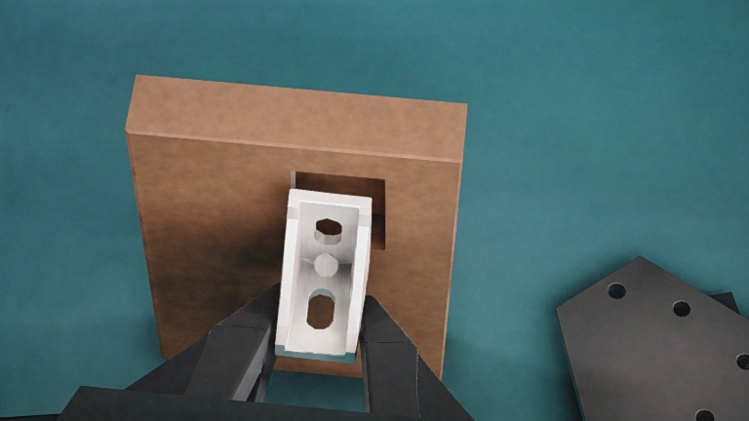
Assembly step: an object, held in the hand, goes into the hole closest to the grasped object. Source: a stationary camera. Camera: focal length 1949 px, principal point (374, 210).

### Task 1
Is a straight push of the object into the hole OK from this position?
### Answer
Not yet. Shift the object 1.5 mm right and 2.5 mm to the far side. Then slide it straight in.
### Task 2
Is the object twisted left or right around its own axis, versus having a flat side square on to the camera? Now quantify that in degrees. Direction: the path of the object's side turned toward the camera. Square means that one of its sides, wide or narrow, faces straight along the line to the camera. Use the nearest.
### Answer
Left, 2.7 deg
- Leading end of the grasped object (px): (329, 226)
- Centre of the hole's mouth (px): (337, 211)
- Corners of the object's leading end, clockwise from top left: (287, 188), (374, 197), (369, 262), (286, 253)
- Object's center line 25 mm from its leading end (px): (317, 318)
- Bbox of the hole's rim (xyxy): [288, 170, 387, 250]
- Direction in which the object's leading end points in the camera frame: [0.10, -0.83, 0.56]
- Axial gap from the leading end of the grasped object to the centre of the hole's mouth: 6.0 mm
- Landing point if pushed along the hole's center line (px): (332, 204)
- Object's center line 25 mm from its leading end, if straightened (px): (317, 319)
